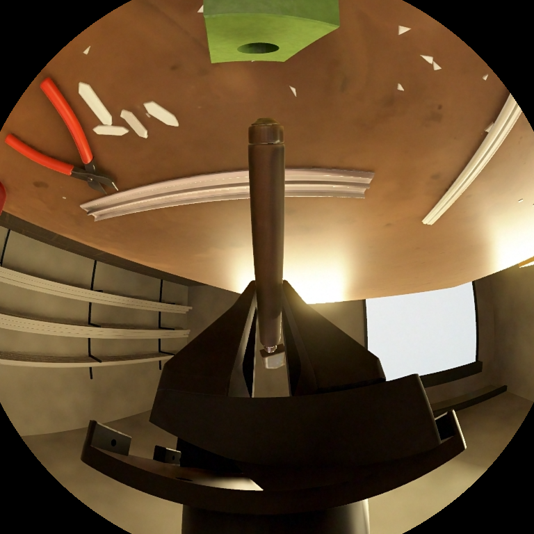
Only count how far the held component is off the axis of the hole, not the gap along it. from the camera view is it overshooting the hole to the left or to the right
to the right

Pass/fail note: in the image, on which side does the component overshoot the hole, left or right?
Right

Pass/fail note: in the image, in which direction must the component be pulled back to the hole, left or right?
Left

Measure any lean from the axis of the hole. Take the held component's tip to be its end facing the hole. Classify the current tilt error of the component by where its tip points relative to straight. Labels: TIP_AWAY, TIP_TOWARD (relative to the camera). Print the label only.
TIP_AWAY

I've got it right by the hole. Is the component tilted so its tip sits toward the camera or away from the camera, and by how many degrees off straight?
Tip away from the camera, 6°

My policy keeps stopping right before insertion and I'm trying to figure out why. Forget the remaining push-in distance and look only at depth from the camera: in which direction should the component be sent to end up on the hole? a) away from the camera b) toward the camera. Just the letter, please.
a

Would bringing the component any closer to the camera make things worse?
Yes
